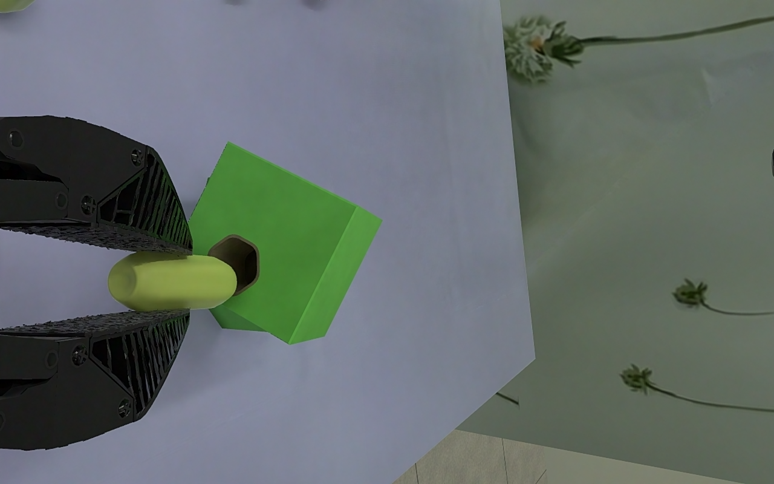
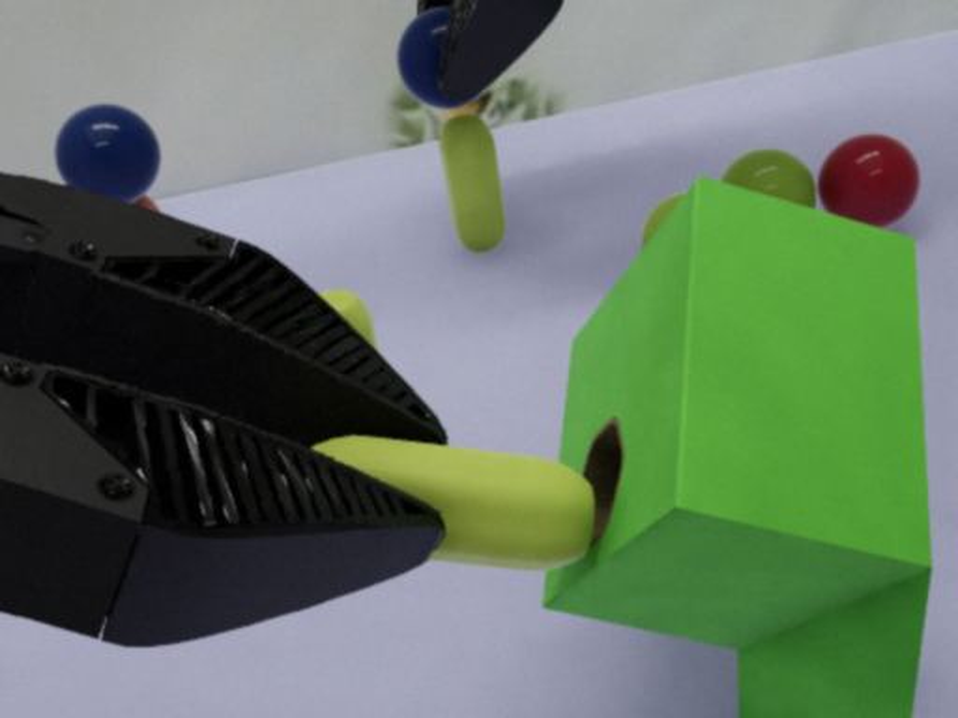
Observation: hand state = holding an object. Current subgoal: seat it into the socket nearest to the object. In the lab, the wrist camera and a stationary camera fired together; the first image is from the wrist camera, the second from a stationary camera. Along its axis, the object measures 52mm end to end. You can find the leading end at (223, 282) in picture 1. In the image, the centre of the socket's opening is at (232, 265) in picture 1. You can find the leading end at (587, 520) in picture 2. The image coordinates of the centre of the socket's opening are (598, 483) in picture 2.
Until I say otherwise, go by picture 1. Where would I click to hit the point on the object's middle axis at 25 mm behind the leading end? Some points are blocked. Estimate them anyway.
(181, 281)
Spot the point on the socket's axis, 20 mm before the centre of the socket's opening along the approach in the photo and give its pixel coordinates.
(207, 262)
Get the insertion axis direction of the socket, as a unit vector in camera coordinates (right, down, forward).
[0.22, 0.09, 0.97]
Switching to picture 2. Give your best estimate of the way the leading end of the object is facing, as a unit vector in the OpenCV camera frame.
[0.99, 0.13, 0.10]
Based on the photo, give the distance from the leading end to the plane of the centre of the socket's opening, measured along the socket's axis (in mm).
1.7
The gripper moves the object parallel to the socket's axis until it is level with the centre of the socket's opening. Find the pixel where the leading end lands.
(595, 522)
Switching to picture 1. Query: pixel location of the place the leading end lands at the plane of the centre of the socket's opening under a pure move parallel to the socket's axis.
(225, 282)
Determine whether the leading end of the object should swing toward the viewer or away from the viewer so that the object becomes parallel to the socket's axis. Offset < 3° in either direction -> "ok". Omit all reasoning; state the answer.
Away
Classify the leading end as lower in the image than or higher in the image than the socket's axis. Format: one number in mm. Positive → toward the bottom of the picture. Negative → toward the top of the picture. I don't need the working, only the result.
7.5
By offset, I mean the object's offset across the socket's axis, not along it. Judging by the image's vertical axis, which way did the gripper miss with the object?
Down
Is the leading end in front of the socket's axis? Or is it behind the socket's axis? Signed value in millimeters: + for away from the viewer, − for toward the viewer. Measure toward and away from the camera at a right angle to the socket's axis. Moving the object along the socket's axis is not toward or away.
2.5
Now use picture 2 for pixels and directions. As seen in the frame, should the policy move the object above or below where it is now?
Above
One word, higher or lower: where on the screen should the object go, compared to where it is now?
higher
